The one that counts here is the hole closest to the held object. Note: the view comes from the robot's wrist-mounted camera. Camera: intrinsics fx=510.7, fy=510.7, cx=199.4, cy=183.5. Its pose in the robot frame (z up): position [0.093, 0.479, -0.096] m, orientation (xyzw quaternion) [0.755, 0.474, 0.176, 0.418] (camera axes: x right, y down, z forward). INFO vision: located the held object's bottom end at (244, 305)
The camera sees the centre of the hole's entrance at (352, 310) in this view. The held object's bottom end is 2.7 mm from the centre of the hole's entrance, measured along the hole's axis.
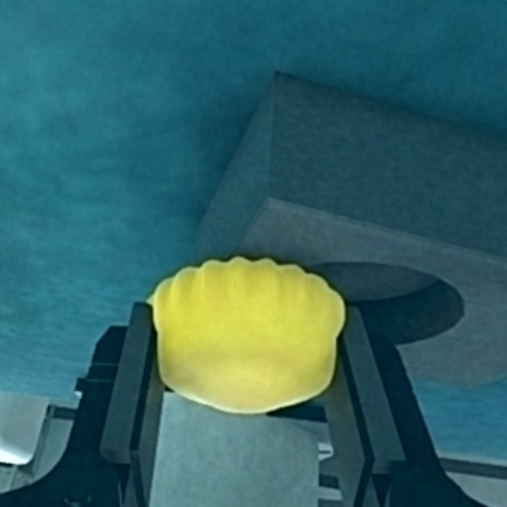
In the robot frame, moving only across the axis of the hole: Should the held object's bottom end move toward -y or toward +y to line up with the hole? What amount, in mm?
+y, 22.1 mm
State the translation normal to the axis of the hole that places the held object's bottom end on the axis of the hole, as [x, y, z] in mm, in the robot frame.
[14.0, 22.1, 0.0]
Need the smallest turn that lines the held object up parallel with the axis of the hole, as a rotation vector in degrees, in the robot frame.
[7, 2, 0]
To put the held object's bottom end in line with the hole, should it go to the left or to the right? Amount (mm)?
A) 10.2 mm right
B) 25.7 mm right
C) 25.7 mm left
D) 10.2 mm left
B
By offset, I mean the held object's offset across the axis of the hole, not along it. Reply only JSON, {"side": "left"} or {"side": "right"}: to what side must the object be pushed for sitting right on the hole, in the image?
{"side": "right"}
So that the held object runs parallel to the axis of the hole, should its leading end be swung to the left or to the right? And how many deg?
Right, 6°
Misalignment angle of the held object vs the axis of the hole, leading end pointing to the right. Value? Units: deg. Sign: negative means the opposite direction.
-6
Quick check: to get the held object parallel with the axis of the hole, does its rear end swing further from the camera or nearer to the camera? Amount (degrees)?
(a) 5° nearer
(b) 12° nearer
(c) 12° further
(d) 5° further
d
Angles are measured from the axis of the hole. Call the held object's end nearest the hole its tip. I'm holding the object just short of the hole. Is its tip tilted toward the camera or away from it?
Away from the camera.
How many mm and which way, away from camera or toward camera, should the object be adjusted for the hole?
5.0 mm away from the camera.
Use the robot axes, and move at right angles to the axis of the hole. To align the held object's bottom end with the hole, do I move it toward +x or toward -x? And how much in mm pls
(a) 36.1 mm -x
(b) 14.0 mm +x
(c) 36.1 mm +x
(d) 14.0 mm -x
b
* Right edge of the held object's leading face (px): (339, 303)
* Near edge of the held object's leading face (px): (235, 252)
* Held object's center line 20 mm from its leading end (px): (245, 390)
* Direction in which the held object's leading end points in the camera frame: [0.05, -0.74, 0.67]
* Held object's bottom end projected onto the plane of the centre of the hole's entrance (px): (244, 295)
